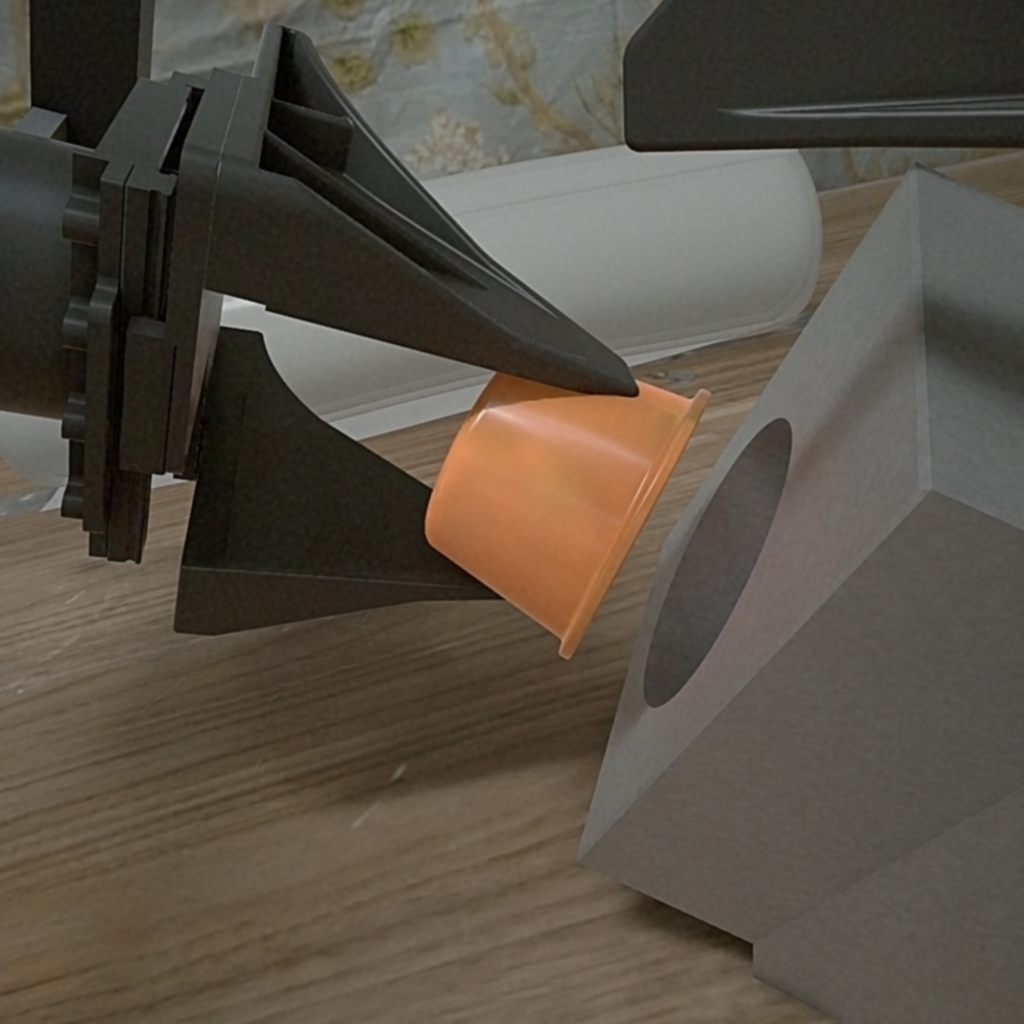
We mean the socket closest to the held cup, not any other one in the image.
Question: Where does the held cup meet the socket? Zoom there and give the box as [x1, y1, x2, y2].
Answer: [370, 360, 960, 950]
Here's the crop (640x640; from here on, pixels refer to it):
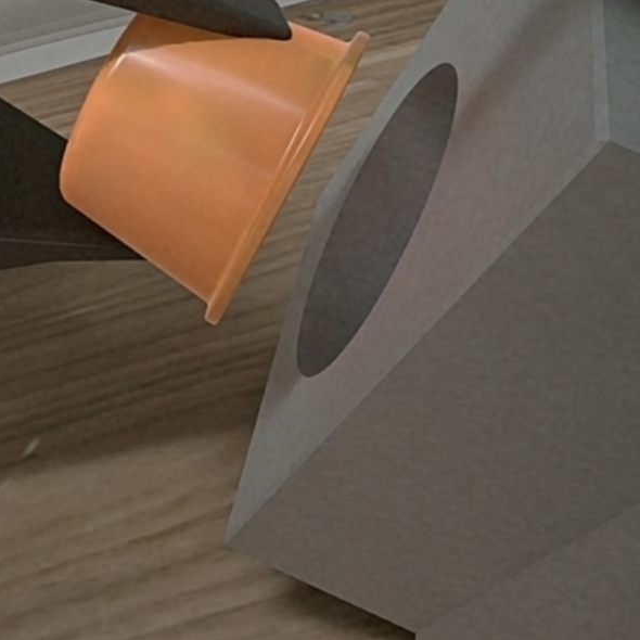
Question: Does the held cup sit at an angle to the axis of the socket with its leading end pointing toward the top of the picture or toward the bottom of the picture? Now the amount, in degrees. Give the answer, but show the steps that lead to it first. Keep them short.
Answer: Leading end at [292, 182]
30 mm back along its center line: [156, 109]
If it were straight, that would be at [150, 117]
The difference has a component of 9.7 px toward the top of the picture
At about 5.14 px/mm, that's 9.7 / 5.14 = 1.9 mm
Its rear end leans asin(1.9 / 30) = 4° that way, so its leading end points toward the bottom of the picture
Answer: down, 4 degrees
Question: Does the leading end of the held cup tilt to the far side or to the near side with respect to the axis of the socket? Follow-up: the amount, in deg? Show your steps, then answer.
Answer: If it were straight, the held cup would be seen about 83° from end-on
It's seen about 89° from end-on
Its rear end leans 89 - 83 = 6° to the far side, so its leading end points to the near side
Answer: near side, 6 degrees
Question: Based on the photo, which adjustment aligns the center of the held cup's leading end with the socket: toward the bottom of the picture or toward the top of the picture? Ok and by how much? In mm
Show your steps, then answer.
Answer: Leading end at [292, 182], socket at [370, 218]
Gap along the axis ≈ 16.4 mm
Pushed straight in, it lands at [370, 217]
Its miss has a component of 0.9 px toward the top of the picture
Scale that way ≈ 5.21 px/mm
Offset = 0.9 / 5.21 = 0.2 mm
Answer: down, 0.2 mm
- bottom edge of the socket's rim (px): [299, 371]
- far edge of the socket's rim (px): [342, 205]
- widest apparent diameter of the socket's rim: 345 px
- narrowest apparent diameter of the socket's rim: 76 px
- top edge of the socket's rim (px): [442, 63]
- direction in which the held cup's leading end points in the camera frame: [0.87, 0.47, -0.12]
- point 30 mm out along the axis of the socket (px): [227, 153]
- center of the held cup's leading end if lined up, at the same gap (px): [292, 183]
